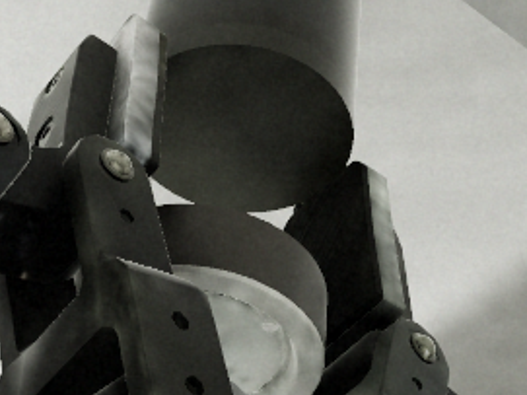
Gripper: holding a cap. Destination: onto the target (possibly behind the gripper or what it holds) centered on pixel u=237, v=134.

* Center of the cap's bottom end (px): [198, 294]
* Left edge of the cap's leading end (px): [71, 278]
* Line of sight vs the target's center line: 44°
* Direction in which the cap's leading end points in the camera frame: [0.09, -0.75, 0.66]
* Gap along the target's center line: 35.1 mm
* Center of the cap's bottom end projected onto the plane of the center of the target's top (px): [220, 138]
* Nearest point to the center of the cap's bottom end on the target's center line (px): [217, 290]
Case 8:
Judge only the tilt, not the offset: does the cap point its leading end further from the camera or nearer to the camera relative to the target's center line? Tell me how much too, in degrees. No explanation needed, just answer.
2° further
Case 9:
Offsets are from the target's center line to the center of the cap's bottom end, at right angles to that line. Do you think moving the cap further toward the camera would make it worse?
No
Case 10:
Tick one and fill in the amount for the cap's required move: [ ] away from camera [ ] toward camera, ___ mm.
Toward camera, 1.6 mm
